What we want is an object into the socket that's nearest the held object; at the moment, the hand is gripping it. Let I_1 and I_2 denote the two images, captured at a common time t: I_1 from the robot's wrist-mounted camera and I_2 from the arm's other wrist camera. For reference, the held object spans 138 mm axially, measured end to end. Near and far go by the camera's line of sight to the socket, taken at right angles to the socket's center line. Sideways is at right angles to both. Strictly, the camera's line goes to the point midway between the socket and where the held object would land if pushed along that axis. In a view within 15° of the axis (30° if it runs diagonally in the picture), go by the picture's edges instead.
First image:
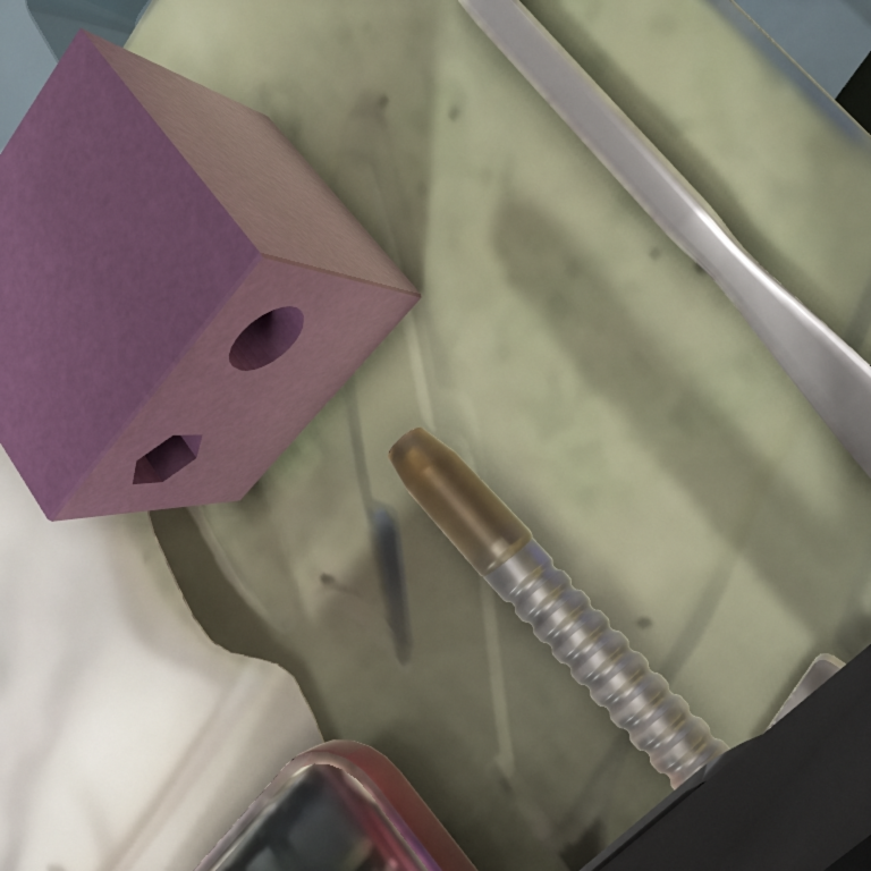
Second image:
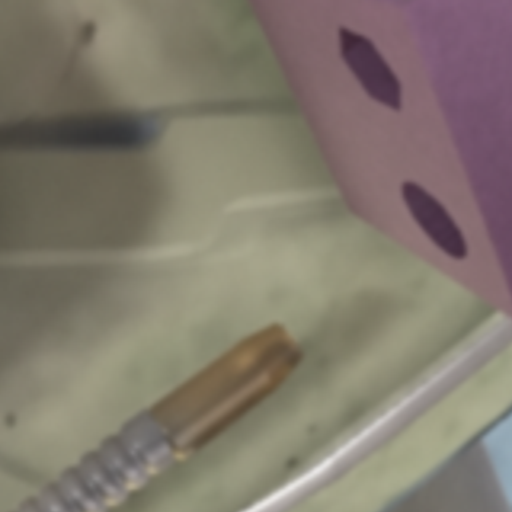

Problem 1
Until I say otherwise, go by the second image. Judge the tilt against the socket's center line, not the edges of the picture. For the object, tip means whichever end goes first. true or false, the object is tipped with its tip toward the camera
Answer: true
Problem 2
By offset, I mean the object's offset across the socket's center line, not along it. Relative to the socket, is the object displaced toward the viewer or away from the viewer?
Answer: Away from the viewer
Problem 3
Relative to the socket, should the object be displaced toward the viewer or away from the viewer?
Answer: Toward the viewer
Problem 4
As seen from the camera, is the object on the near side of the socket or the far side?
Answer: far
